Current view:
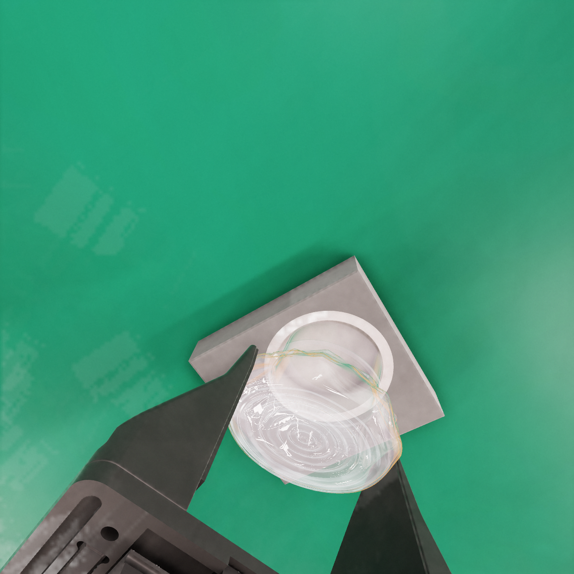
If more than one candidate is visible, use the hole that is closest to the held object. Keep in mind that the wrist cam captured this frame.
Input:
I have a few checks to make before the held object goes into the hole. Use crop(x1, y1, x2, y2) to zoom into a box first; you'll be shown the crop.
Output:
crop(240, 240, 500, 500)
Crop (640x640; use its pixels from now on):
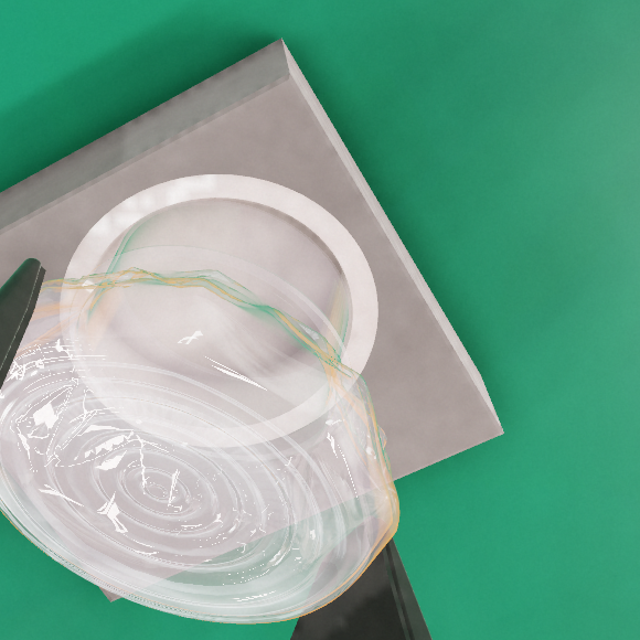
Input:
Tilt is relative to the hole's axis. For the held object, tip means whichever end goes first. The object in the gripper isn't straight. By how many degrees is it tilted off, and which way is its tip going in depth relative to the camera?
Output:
12°, tip toward the camera
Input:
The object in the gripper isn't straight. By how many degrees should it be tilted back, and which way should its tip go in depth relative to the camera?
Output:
12°, tip away from the camera
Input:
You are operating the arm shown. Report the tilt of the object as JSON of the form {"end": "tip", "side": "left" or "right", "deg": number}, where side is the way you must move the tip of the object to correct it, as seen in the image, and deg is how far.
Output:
{"end": "tip", "side": "left", "deg": 16}
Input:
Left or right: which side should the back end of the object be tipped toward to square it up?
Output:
Right
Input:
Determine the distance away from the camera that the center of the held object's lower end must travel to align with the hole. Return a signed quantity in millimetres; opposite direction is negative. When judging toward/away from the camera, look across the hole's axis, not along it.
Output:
10.4
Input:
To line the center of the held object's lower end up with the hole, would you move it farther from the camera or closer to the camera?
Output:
Farther
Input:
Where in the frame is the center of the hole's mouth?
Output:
(217, 318)
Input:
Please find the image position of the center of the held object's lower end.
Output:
(228, 295)
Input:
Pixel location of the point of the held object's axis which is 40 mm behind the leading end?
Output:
(160, 483)
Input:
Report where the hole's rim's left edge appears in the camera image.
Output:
(84, 322)
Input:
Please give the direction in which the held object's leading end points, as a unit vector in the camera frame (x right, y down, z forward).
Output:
[0.32, -0.56, 0.77]
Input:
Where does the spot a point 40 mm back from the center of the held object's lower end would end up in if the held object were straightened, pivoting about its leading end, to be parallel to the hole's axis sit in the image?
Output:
(237, 446)
